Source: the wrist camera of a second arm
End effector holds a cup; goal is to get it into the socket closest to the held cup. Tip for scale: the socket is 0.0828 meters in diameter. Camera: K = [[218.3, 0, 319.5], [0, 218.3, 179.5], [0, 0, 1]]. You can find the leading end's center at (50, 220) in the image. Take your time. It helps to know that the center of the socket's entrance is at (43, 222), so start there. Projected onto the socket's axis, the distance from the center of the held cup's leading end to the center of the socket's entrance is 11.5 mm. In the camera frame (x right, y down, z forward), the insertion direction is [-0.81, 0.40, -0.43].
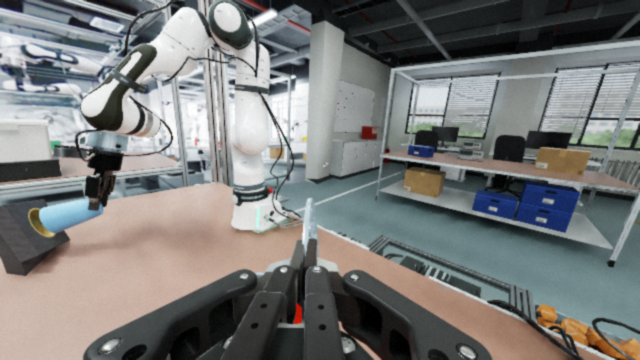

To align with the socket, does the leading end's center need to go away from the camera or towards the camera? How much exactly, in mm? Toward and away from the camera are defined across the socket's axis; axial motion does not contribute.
Unclear from this view: probably between 19.0 mm towards and 1.0 mm towards. A closer look or another angle would help.
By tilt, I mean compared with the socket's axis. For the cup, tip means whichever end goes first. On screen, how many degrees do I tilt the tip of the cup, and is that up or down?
4°, down
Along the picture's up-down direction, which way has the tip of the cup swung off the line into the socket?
Upward
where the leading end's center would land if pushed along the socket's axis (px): (44, 222)
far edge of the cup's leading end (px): (58, 217)
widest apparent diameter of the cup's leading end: 29 px
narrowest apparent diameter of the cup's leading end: 17 px
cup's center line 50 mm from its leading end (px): (73, 213)
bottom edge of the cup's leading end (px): (57, 232)
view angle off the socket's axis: 65°
